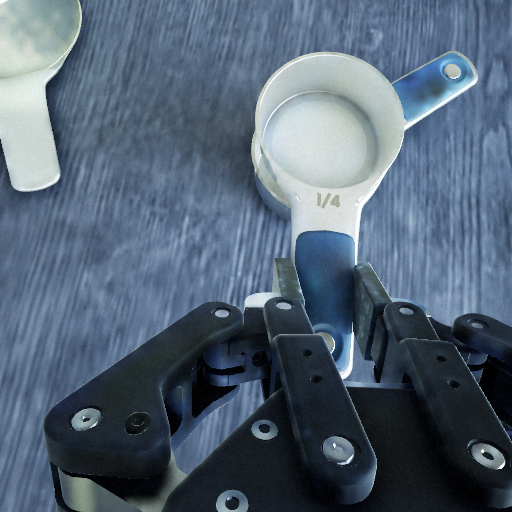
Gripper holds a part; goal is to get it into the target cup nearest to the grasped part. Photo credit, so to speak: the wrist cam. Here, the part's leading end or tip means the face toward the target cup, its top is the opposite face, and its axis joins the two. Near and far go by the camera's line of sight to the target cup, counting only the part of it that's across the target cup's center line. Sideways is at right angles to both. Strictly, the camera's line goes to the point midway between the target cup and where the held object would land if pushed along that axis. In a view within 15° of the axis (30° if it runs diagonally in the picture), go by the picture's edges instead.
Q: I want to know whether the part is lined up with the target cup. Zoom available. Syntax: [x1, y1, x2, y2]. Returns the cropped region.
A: [200, 60, 420, 280]
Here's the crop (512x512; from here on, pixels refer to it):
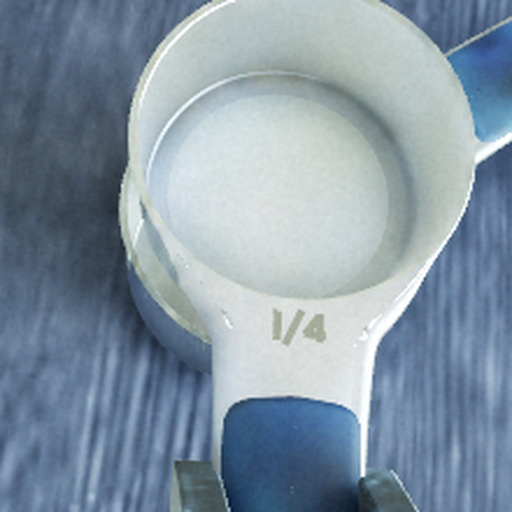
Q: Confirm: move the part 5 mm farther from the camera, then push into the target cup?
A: Not yet. Tilt the part's top 5 deg farther from the camera, pivoting on its leading end. Then make that move, and guide it straight in.
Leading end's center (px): (277, 199)
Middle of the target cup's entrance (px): (274, 214)
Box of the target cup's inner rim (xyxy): [129, 83, 417, 353]
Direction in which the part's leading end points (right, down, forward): [-0.03, 0.16, 0.99]
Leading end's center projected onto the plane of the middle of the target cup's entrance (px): (261, 232)
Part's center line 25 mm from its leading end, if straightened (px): (311, 130)
